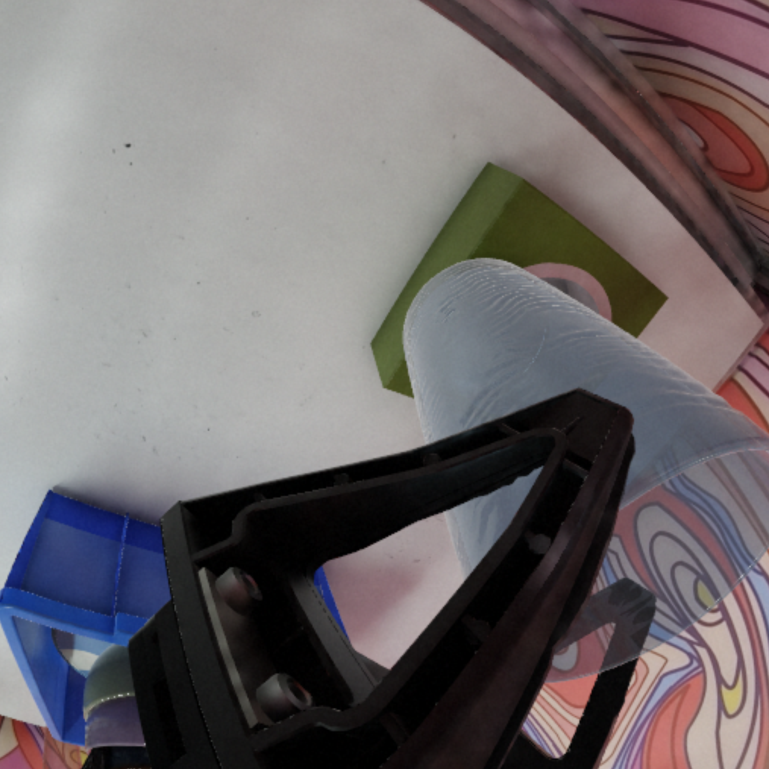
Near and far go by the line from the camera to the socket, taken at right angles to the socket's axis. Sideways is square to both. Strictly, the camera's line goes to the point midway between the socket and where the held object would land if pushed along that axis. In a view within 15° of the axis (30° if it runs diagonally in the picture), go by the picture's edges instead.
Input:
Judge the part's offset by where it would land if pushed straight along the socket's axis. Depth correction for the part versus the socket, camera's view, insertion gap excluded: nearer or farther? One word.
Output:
farther
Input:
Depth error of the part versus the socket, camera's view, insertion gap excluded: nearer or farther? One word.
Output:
nearer
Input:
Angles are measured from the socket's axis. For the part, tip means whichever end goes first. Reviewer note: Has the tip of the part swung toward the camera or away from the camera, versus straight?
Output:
The tip has swung 7° away from the camera.
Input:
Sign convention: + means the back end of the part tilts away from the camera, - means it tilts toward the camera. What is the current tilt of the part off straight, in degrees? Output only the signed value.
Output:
-7
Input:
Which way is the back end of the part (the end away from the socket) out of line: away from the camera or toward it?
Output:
Toward it
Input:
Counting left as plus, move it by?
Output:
-17.6 mm
